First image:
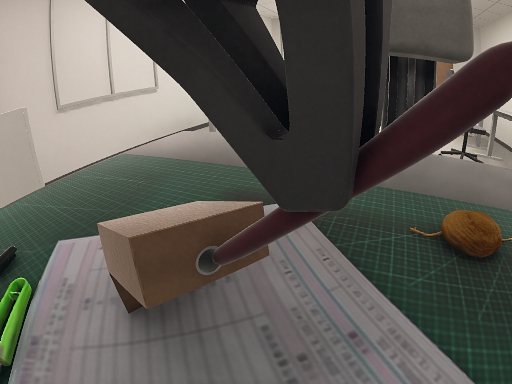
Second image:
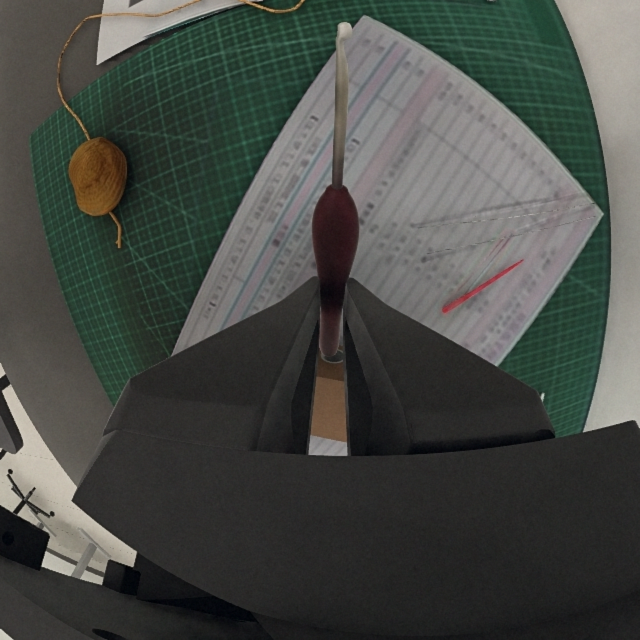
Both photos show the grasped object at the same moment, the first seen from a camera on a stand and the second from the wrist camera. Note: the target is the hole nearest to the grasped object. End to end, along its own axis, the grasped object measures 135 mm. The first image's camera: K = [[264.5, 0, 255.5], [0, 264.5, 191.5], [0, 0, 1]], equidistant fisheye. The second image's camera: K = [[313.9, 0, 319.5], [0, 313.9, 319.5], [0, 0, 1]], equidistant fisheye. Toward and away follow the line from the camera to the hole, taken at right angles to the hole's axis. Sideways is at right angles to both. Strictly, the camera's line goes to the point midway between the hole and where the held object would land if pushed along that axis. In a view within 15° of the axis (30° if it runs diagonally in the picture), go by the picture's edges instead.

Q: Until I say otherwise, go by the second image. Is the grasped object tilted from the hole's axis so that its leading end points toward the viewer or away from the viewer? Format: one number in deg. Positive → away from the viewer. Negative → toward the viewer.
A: 27
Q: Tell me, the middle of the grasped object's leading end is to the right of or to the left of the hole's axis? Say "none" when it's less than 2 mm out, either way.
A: left
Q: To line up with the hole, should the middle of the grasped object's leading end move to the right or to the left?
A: right
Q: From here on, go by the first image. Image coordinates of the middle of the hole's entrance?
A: [210, 260]
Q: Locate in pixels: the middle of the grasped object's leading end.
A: [219, 257]
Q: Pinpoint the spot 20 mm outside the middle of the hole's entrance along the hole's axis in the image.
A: [248, 271]
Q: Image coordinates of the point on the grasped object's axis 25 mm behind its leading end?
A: [254, 237]
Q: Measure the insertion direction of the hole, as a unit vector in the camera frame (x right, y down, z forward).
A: [-0.71, 0.02, 0.71]
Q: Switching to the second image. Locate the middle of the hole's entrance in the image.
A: [333, 355]
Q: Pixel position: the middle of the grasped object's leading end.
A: [328, 352]
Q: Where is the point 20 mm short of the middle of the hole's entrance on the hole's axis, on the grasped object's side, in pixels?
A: [335, 323]
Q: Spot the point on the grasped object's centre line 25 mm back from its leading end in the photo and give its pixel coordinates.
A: [329, 331]
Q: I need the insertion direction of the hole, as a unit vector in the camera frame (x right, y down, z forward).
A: [-0.01, 0.80, 0.61]
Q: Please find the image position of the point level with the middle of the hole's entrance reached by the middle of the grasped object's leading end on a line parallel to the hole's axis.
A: [328, 355]
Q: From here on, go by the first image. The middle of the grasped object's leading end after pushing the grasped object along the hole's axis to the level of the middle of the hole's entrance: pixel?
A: [215, 256]
